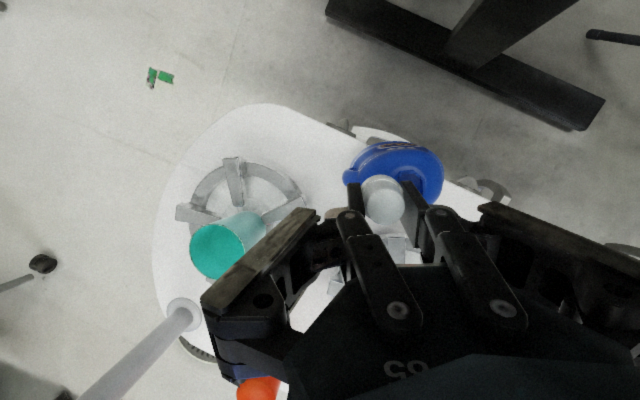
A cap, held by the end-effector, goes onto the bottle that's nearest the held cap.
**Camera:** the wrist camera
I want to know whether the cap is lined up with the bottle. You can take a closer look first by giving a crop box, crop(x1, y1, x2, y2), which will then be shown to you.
crop(300, 120, 450, 270)
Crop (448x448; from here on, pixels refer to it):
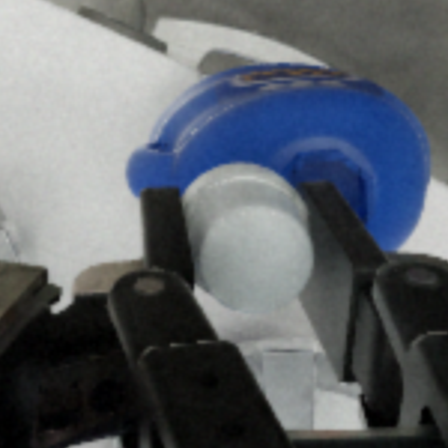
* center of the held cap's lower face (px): (237, 226)
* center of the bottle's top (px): (325, 200)
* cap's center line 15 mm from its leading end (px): (248, 247)
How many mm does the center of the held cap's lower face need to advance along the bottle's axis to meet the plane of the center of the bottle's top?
Unclear from nearly end-on: roughly 0 to 12 mm. A look from the side would help.
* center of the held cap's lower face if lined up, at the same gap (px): (332, 208)
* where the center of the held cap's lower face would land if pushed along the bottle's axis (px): (235, 218)
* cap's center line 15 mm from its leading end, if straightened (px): (241, 242)
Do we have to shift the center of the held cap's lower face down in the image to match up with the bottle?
no
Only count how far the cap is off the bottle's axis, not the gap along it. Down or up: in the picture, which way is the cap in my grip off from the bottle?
down
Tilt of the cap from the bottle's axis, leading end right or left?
left
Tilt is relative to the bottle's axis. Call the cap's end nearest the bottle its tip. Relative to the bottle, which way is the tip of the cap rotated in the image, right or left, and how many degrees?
Left, 5 degrees
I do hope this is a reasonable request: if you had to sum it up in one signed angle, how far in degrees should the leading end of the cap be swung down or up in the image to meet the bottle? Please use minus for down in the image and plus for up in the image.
-4°
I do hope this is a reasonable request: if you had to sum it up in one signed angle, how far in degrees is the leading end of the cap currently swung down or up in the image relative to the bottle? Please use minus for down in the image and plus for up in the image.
+4°
